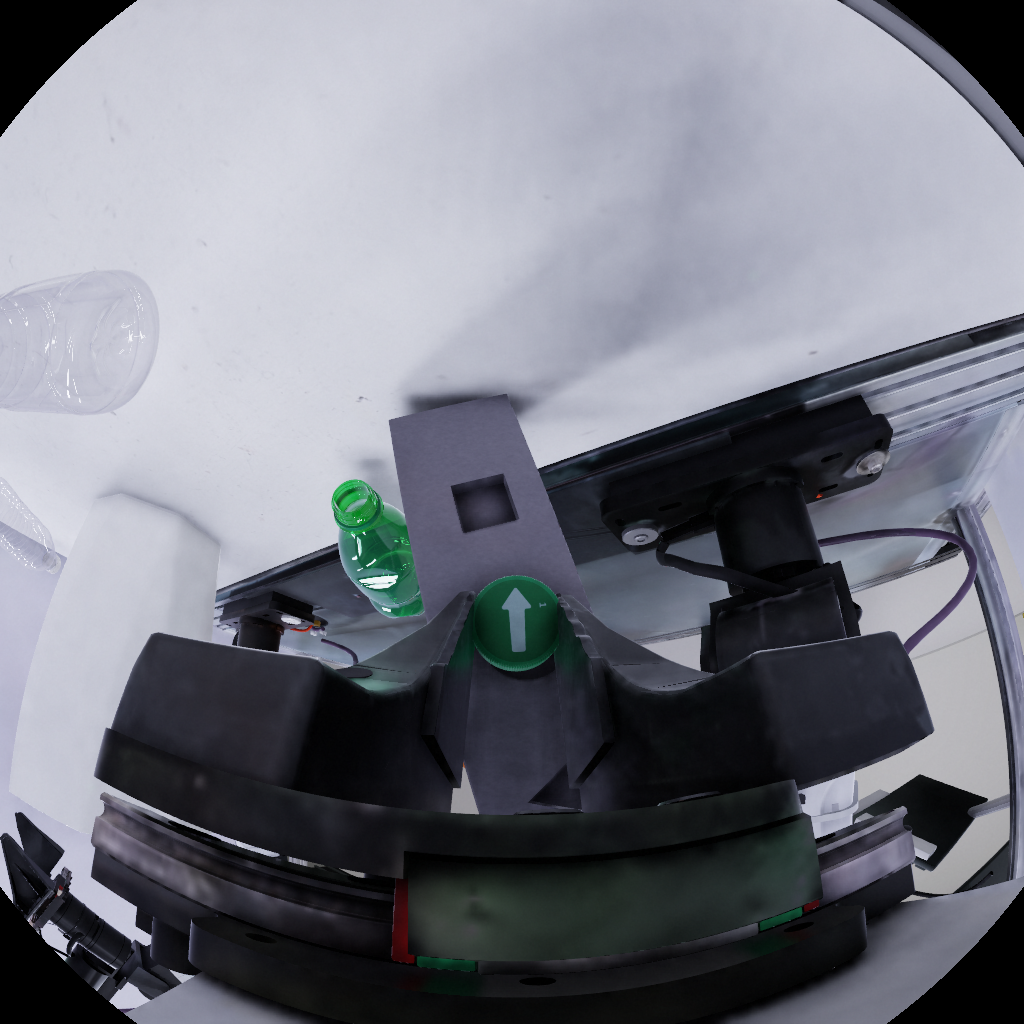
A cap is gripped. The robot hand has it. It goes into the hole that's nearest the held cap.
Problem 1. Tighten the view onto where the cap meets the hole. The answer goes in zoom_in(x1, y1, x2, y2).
zoom_in(410, 560, 590, 740)
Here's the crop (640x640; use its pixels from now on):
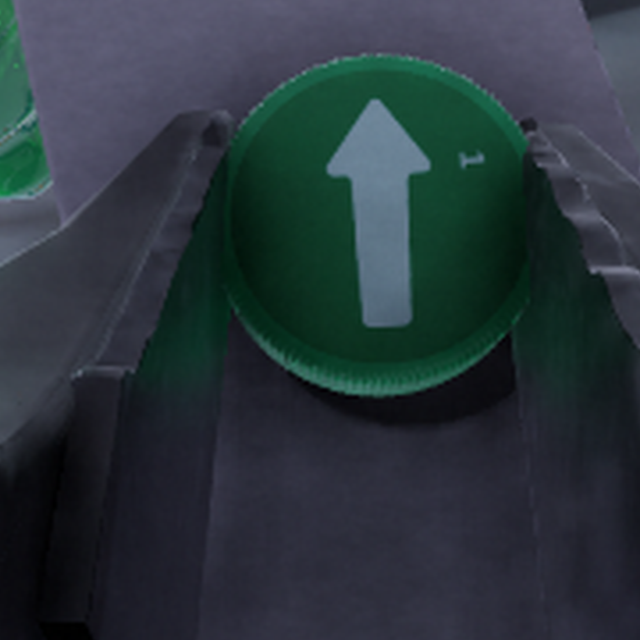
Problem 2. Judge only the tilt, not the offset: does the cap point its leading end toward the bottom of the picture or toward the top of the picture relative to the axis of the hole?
up
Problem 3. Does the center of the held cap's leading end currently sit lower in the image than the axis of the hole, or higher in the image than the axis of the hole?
lower
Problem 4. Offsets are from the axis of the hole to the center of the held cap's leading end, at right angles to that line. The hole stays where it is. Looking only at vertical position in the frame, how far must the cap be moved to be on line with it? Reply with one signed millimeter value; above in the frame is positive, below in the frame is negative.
+1.2 mm
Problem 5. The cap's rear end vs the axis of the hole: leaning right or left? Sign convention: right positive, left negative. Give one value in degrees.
0
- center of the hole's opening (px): (410, 266)
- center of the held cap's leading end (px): (376, 237)
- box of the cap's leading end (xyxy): [216, 84, 535, 395]
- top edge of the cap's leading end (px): (376, 84)
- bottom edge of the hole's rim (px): (411, 427)
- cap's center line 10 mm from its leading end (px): (380, 219)
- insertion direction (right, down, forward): [-0.01, 0.50, 0.87]
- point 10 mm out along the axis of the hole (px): (414, 242)
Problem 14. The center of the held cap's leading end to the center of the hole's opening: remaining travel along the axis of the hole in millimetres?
Hard to tell from nearly end-on: about 3 to 21 mm. A look from the side would settle it.
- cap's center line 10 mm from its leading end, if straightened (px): (379, 208)
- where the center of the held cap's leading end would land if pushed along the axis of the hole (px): (373, 277)
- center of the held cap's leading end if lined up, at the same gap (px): (417, 225)
